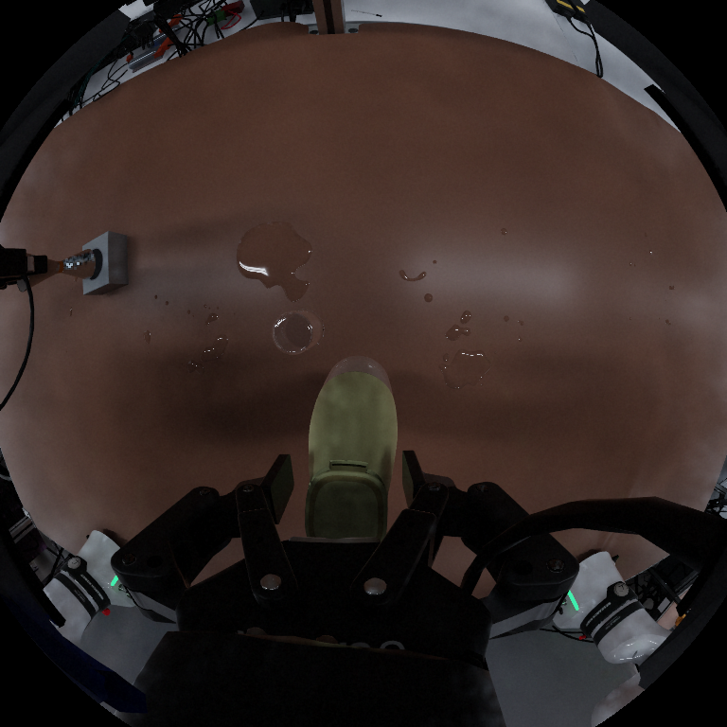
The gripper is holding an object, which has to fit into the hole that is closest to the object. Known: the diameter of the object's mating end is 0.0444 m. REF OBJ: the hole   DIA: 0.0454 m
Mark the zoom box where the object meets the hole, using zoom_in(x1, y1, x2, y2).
zoom_in(20, 220, 120, 320)
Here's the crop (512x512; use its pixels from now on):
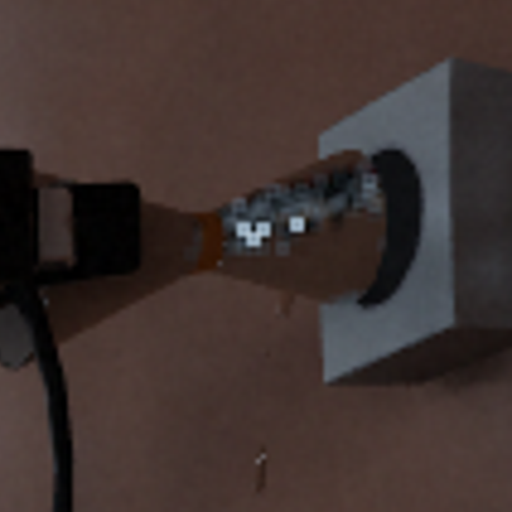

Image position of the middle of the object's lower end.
(344, 228)

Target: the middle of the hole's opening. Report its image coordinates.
(377, 227)

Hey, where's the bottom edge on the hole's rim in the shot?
(364, 307)

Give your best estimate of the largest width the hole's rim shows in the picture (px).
161 px

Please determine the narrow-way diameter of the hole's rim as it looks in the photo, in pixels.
83 px

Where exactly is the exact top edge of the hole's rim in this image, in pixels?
(392, 148)

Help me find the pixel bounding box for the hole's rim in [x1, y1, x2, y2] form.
[335, 148, 422, 307]

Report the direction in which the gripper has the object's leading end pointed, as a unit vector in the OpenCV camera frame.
[0.03, -0.30, 0.95]

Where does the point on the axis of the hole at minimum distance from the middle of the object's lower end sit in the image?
(352, 225)

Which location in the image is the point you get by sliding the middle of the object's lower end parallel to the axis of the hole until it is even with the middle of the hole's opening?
(369, 230)

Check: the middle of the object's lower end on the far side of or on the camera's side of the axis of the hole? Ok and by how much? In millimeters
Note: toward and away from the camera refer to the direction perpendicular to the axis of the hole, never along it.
Hard to tell from this view: somewhere between 2.0 mm to the far side and 13.0 mm to the far side. A closer look or another angle would help.

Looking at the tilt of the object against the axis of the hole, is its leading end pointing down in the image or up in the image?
up

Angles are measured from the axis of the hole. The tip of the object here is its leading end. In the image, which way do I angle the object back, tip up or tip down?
Tip down
